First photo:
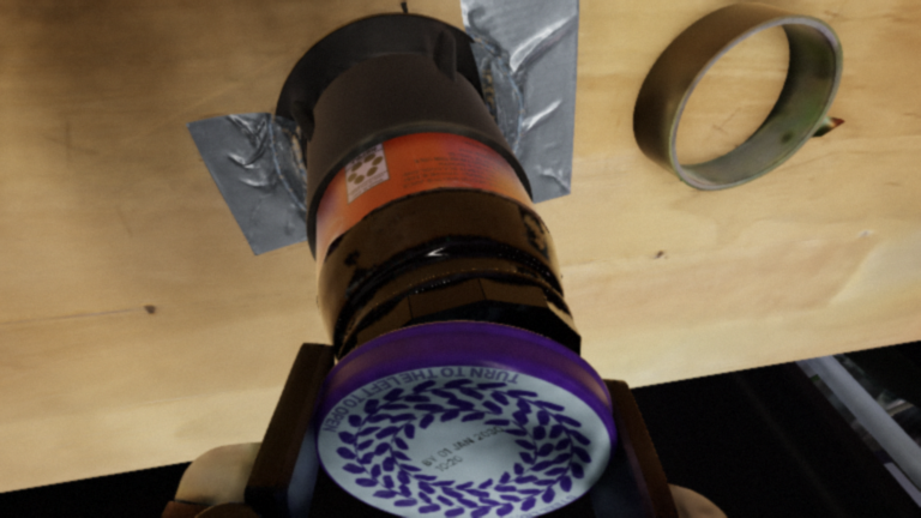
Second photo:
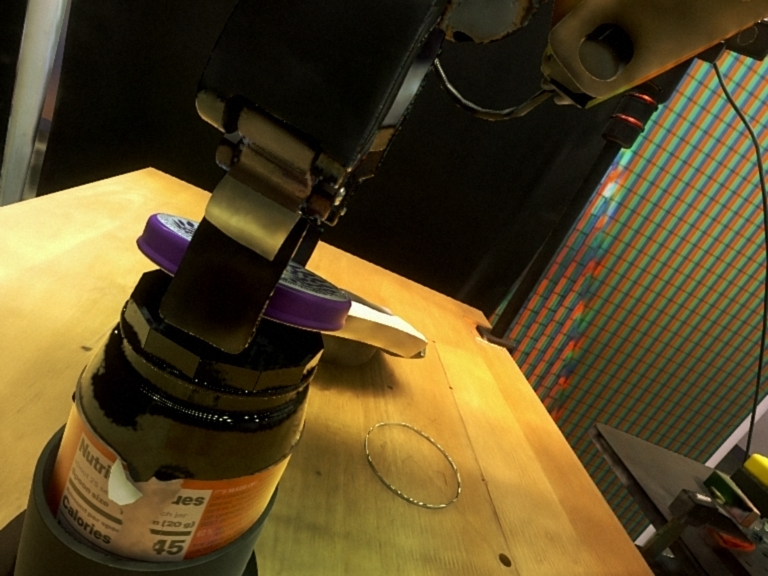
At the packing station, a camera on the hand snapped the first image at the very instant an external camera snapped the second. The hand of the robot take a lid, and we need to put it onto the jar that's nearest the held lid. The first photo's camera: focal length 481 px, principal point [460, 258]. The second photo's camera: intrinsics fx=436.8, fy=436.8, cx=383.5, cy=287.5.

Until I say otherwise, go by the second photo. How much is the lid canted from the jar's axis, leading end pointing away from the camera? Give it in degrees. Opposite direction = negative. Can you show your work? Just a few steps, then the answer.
Leading end at [248, 284]
10 mm back along its center line: [261, 255]
If it were straight, that would be at [259, 256]
The difference has a component of 2.6 px farther from the camera
At about 1.13 px/mm, that's 2.6 / 1.13 = 2.3 mm
Its rear end leans asin(2.3 / 10) = 13° that way, so its leading end points closer to the camera
Final answer: -13

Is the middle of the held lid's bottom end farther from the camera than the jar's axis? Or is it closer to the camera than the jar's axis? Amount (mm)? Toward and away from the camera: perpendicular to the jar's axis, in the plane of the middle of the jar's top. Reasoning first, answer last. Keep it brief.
The second photo: leading end at [248, 284], jar at [237, 310]
The first photo: leading end at [463, 421], jar at [467, 387]
Let g be the gap along the axis, d the offset away from the second photo's camera, and s the offset to the right in the second photo
s ≈ 0.1 mm
In the second photo it looks 9.0 mm out along the axis: 0.88 g + 0.47 d = 9.0
In the first photo it looks -2.7 mm across the axis (right is positive): -0.99 d + 0.15 s = -2.7
Solving: g = 8.8 mm, d = 2.7 mm
Final answer: 2.7 mm farther
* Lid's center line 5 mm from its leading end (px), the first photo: [463, 441]
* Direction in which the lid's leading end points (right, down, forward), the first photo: [0.02, -0.61, 0.79]
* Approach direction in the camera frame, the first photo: [-0.21, -0.64, 0.74]
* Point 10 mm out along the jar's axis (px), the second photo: [247, 284]
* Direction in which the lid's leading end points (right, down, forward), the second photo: [-0.43, 0.90, 0.07]
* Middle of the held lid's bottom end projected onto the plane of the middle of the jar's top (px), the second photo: [238, 307]
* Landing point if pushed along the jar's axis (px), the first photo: [456, 389]
